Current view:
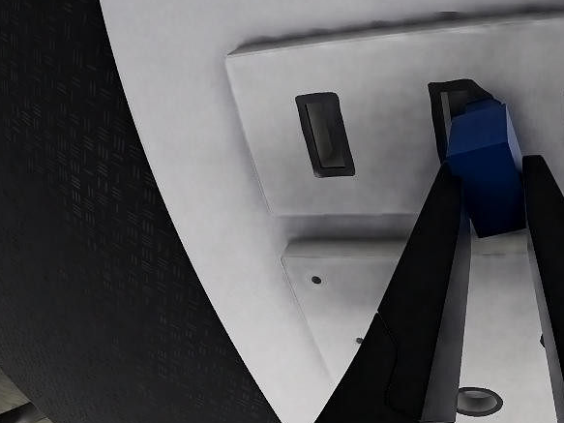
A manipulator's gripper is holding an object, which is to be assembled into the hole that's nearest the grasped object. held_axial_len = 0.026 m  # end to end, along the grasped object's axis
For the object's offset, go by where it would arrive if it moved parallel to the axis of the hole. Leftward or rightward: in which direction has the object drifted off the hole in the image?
Rightward
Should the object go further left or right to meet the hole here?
left
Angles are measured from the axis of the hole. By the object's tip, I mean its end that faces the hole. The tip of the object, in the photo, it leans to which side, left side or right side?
left
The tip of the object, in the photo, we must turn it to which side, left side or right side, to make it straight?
right
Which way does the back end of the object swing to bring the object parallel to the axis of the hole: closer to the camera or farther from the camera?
closer
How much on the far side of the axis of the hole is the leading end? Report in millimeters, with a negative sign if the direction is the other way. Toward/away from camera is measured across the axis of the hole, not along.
-1.2
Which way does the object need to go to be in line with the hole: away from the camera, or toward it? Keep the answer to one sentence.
It needs to go away from the camera.
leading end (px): [492, 128]
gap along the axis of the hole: 2.5 mm
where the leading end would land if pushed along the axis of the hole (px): [492, 124]
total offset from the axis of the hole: 7.0 mm
